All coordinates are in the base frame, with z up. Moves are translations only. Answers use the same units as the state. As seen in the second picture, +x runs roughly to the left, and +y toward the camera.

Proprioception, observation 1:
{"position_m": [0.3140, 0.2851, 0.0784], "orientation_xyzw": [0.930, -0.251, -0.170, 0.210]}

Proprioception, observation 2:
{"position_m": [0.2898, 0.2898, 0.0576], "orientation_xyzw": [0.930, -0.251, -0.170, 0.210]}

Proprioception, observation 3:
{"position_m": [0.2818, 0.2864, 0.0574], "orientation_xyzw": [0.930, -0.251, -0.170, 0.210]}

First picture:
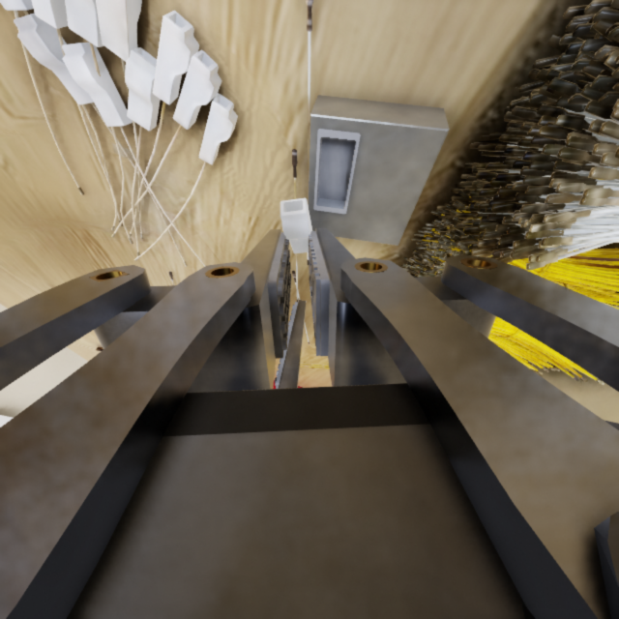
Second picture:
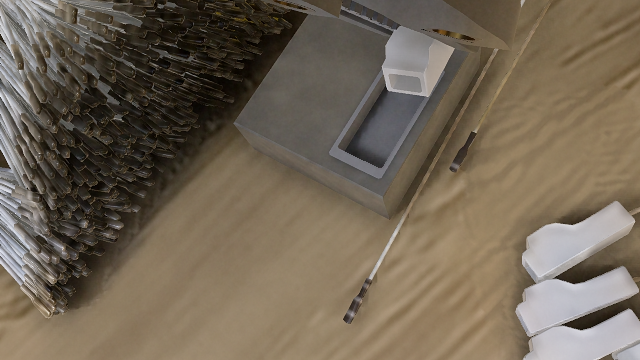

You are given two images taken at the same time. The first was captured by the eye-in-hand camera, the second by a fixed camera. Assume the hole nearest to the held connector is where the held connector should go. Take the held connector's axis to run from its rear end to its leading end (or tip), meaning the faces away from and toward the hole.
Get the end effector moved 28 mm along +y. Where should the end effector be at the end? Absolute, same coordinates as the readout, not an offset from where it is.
[0.2818, 0.3144, 0.0574]

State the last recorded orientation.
[0.930, -0.251, -0.170, 0.210]

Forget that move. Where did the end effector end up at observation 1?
[0.3140, 0.2851, 0.0784]

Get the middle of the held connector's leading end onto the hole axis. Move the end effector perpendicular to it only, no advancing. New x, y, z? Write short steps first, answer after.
Now at [0.2818, 0.2864, 0.0574]
Move by [0.0124, -0.0014, 0.0000]
x: 0.2818 + 0.0124 = 0.2942
y: 0.2864 - 0.0014 = 0.2850
z: 0.0574 + 0.0000 = 0.0574
Final answer: [0.2942, 0.2850, 0.0574]
